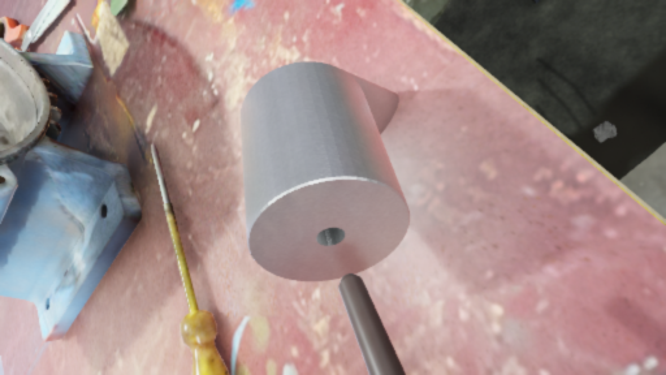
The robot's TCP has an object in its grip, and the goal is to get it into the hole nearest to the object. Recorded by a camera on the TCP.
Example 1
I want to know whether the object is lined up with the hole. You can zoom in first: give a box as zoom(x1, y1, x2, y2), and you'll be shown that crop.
zoom(200, 95, 480, 375)
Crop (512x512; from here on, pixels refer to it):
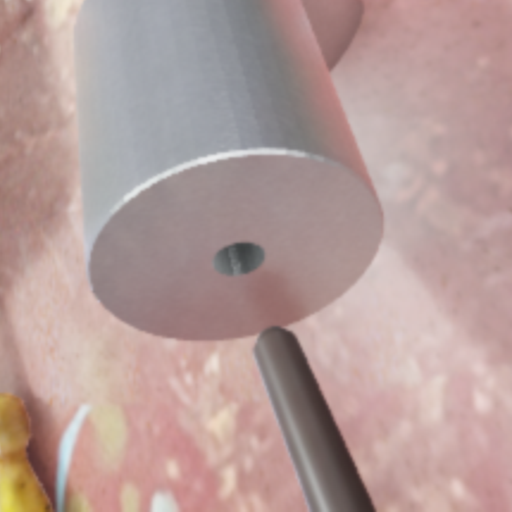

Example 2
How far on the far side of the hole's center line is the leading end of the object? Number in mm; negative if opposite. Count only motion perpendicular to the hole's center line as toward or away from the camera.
-4.7

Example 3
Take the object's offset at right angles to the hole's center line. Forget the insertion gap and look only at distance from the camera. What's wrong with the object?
Too close to the camera.

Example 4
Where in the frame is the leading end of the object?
(270, 334)

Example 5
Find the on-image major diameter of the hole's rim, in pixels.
53

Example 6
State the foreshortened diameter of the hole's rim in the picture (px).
32

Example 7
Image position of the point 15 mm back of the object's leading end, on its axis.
(307, 426)

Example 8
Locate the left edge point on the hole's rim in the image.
(212, 265)

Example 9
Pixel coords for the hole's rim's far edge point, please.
(242, 274)

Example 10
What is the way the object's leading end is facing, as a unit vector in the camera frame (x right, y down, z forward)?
[-0.30, -0.65, 0.69]

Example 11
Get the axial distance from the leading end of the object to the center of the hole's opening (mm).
17.8

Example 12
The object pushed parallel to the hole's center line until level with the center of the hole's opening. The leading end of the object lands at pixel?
(248, 239)

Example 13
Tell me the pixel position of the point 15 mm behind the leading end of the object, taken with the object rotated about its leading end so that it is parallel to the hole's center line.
(293, 432)

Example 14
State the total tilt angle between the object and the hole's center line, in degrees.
8
